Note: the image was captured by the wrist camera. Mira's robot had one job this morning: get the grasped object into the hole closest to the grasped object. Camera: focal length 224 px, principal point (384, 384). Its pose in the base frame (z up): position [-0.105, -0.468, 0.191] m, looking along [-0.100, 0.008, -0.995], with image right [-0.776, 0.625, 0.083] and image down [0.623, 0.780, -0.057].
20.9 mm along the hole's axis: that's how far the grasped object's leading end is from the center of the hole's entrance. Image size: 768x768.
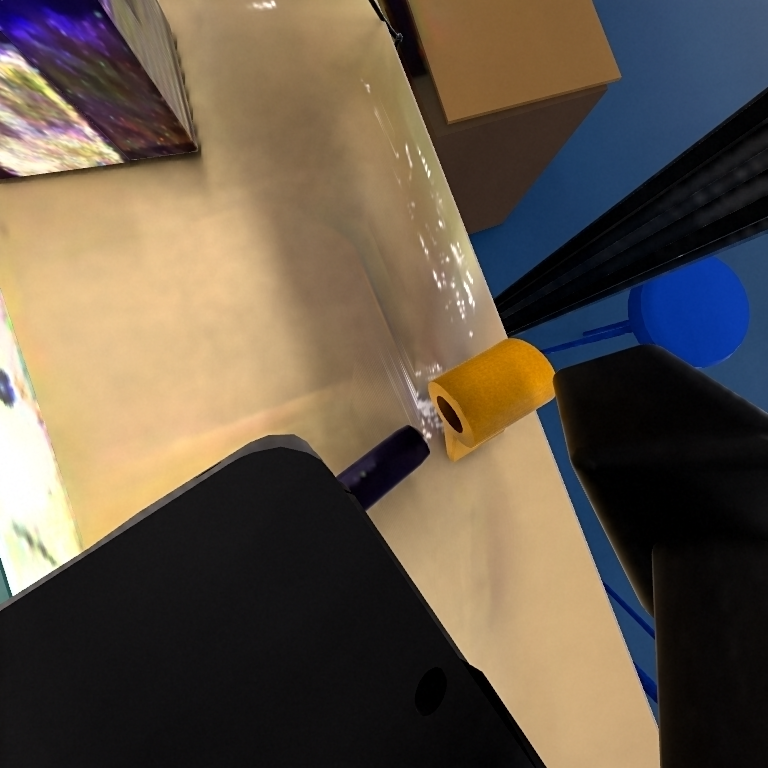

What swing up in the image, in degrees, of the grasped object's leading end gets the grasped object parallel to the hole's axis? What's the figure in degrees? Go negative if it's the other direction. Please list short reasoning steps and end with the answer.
Leading end at (421, 437)
30 mm back along its center line: (377, 471)
If it were straight, that would be at (374, 464)
The difference has a component of 6.7 px down in the image
At about 1.96 px/mm, that's 6.7 / 1.96 = 3.4 mm
Its back end leans asin(3.4 / 30) = 7° that way, so its leading end points up in the image
So: -7

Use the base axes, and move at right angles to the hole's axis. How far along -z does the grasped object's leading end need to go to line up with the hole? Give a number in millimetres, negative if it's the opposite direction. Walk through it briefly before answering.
Move down in the image ≈ -3.1 mm, along [0.16, 0.95, 0.26]
Move farther from the camera ≈ 1.6 mm, along [0.04, 0.25, -0.97]
z: -3.1 × 0.26 + 1.6 × -0.97 = -2.4 mm
So: +2.4

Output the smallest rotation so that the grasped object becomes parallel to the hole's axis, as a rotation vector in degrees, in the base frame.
[2, 10, -4]

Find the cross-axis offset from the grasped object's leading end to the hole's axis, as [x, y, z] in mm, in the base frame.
[-0.4, -2.5, -2.4]

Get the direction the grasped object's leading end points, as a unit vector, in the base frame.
[-0.98, 0.10, -0.17]

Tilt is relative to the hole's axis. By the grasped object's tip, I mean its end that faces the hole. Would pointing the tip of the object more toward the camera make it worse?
No

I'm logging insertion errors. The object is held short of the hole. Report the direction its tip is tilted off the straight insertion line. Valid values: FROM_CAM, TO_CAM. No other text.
FROM_CAM

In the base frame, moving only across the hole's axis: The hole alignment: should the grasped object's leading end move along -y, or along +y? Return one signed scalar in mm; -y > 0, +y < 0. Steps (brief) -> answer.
Move down in the image ≈ -3.1 mm, along [0.16, 0.95, 0.26]
Move farther from the camera ≈ 1.6 mm, along [0.04, 0.25, -0.97]
y: -3.1 × 0.95 + 1.6 × 0.25 = -2.5 mm
So: +2.5
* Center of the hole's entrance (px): (448, 414)
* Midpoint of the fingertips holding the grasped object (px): (283, 538)
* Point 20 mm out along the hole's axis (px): (419, 431)
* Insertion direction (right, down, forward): [0.87, -0.48, 0.10]
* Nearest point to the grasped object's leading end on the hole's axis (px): (418, 432)
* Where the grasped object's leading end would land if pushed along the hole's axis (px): (452, 418)
